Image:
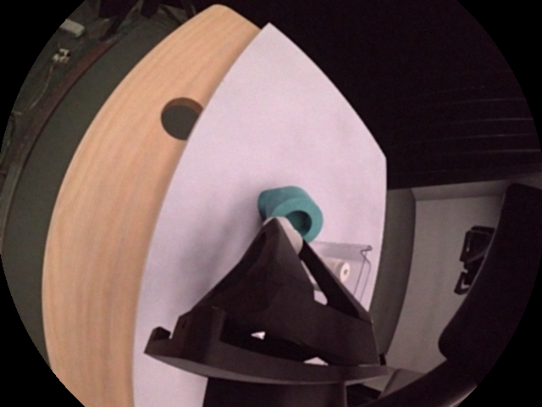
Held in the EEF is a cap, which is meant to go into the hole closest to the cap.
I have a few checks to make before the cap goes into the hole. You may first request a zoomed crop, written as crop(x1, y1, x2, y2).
crop(210, 170, 320, 280)
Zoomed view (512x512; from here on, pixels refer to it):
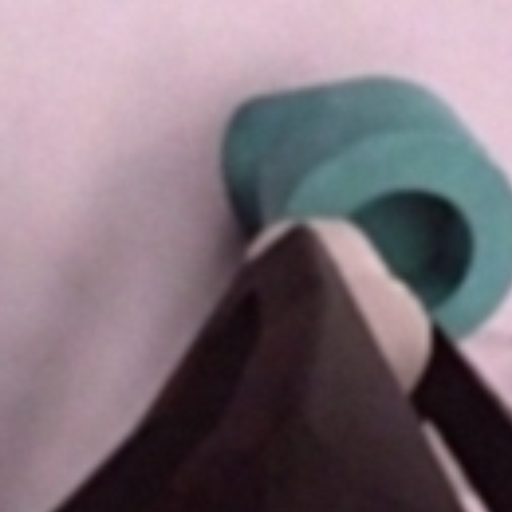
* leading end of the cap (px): [309, 279]
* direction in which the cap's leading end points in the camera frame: [-0.16, -0.30, 0.94]
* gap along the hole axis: 3.6 mm
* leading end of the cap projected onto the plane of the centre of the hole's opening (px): [306, 269]
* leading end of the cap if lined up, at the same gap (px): [407, 266]
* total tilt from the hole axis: 6 degrees
